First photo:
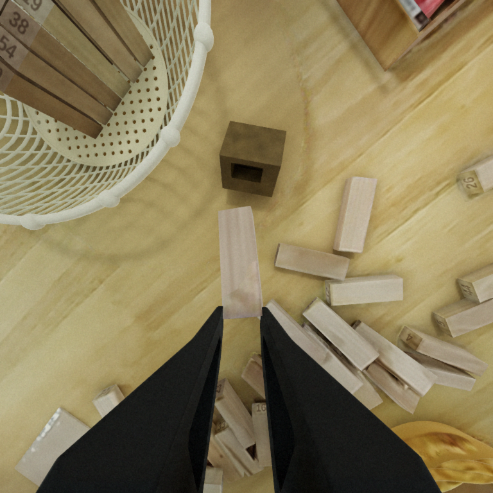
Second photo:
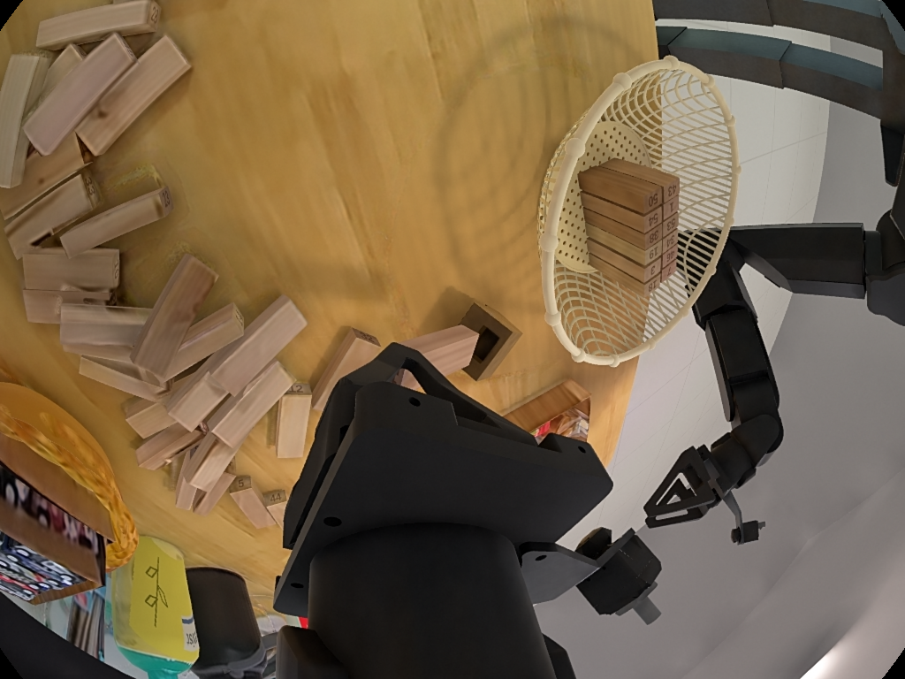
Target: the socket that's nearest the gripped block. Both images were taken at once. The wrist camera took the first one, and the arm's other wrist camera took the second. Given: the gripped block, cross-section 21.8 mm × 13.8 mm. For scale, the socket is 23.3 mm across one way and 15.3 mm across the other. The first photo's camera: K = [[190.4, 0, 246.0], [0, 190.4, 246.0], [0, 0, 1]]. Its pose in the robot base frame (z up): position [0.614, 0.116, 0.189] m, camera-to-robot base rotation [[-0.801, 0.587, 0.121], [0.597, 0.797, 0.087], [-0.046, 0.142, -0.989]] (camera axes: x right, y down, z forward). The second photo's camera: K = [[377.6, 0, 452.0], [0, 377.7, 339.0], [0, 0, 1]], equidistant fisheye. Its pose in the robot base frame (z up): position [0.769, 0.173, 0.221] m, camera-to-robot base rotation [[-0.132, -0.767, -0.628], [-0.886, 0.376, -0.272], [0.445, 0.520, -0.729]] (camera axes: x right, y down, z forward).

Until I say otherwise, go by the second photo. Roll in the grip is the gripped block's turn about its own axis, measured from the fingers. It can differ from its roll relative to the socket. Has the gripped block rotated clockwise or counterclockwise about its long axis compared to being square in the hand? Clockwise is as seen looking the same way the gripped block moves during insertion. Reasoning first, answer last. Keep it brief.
Across its leading end, its midline runs from (460, 360) to (470, 329)
Square in the fingers, that would run from (457, 358) to (473, 330)
So it's rolled about 11° counterclockwise
So: Counterclockwise
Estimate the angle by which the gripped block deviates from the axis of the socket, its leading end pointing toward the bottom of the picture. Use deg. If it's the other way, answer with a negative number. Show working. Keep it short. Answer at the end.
Leading end at (465, 344)
30 mm back along its center line: (436, 355)
If it were straight, that would be at (446, 345)
The difference has a component of 10.0 px toward the bottom of the picture
At about 1.86 px/mm, that's 10.0 / 1.86 = 5.4 mm
Its rear end leans asin(5.4 / 30) = 10° that way, so its leading end points toward the top of the picture
So: -10
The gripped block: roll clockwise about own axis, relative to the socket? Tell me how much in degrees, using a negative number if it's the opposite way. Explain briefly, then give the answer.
Across its leading end, its midline runs from (460, 360) to (470, 329)
Matched to the socket, that would run from (457, 358) to (473, 331)
So it's rolled about 12° counterclockwise
So: -12
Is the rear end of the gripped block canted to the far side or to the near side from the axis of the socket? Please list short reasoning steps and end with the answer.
Leading end at (465, 344)
30 mm back along its center line: (436, 355)
If it were straight, that would be at (446, 345)
The difference has a component of 10.7 px to the far side
At about 1.7 px/mm, that's 10.7 / 1.7 = 6.3 mm
Its rear end leans asin(6.3 / 30) = 12° that way, so its leading end points to the near side
So: Far side
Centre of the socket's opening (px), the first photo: (246, 173)
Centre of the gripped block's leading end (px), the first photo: (236, 212)
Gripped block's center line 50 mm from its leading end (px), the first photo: (242, 288)
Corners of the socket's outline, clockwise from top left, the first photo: (230, 162), (263, 168), (260, 183), (231, 177)
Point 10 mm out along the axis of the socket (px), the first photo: (243, 183)
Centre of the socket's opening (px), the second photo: (482, 344)
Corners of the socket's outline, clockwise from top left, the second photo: (483, 324), (500, 337), (480, 364), (464, 350)
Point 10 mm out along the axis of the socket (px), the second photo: (477, 344)
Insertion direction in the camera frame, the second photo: [0.38, 0.00, 0.93]
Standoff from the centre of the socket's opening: 35.4 mm
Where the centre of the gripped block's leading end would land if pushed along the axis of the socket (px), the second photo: (482, 344)
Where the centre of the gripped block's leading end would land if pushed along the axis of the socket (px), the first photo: (245, 172)
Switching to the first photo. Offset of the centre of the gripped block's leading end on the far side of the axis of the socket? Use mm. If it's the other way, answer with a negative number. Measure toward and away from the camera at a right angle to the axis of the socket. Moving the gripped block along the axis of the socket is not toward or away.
-0.4
